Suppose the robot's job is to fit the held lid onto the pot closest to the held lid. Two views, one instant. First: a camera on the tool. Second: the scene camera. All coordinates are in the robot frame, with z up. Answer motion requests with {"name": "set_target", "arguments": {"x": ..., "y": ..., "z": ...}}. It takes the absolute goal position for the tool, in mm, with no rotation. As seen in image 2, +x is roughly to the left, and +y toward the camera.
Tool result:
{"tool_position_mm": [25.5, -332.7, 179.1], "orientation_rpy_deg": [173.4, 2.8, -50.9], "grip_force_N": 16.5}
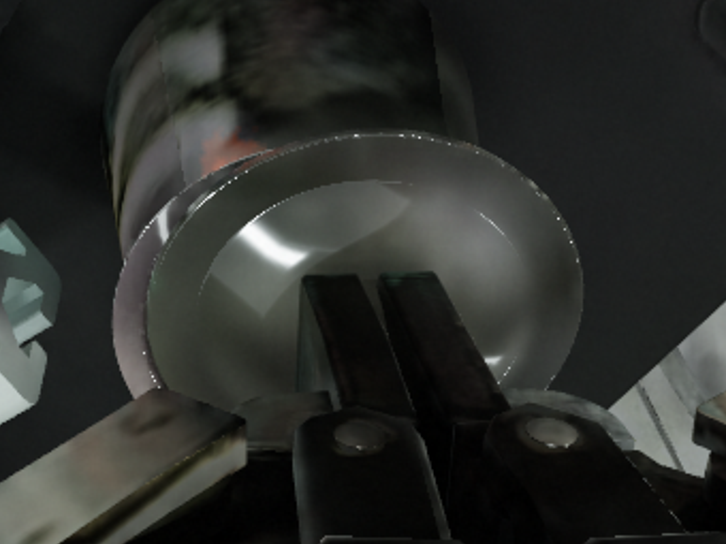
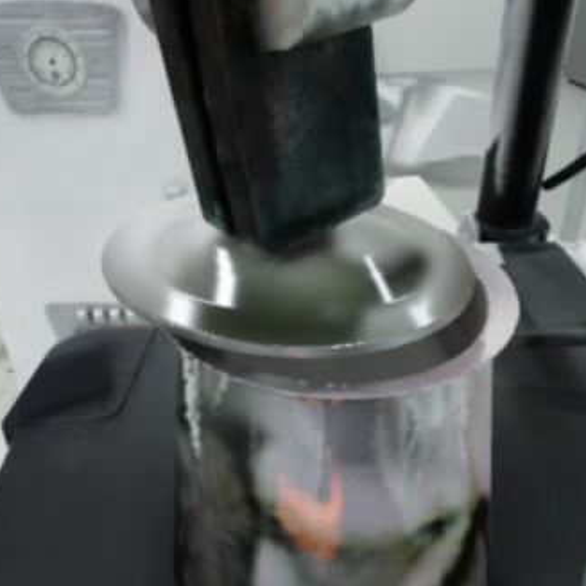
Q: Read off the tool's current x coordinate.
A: 25.5 mm

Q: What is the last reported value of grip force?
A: 16.5 N

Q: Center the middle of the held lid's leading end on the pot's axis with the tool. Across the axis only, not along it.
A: {"name": "set_target", "arguments": {"x": 18.5, "y": -332.0, "z": 179.1}}
